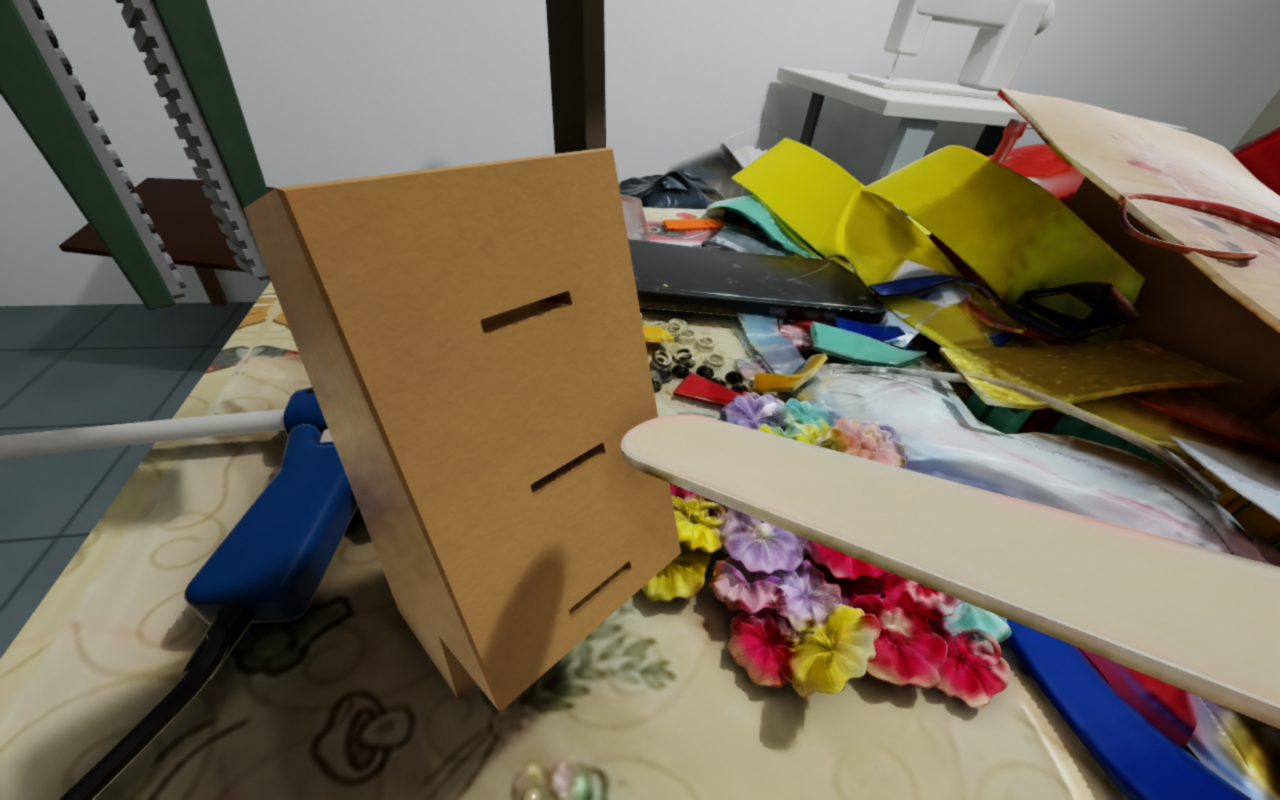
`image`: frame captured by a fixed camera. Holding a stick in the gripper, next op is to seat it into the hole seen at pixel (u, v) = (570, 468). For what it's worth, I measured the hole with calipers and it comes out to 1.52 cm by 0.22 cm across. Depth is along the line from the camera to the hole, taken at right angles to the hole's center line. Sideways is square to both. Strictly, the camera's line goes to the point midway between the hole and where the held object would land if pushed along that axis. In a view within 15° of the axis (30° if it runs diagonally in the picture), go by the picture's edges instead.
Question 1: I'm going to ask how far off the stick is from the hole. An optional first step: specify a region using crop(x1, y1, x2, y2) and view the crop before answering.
crop(470, 180, 1030, 740)
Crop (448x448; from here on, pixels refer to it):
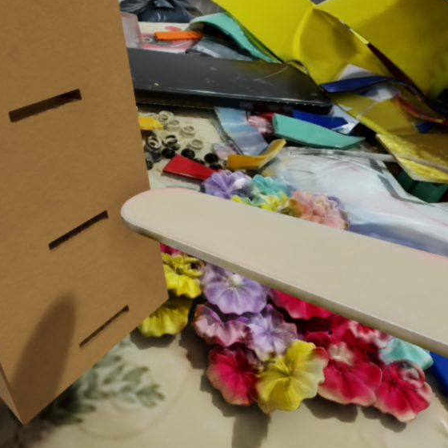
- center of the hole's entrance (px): (80, 230)
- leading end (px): (133, 199)
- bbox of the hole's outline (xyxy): [48, 209, 108, 253]

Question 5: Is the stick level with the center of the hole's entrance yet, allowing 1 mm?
no
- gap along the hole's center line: 12.0 mm
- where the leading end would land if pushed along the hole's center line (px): (94, 186)
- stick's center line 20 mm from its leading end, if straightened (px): (224, 228)

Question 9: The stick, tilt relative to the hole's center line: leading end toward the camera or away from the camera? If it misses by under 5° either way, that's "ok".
ok

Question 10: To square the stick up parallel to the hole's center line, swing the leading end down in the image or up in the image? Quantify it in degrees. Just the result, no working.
0°

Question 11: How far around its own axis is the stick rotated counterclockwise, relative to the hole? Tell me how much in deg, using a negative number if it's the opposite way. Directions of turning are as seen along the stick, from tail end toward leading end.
-1
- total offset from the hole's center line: 9.5 mm
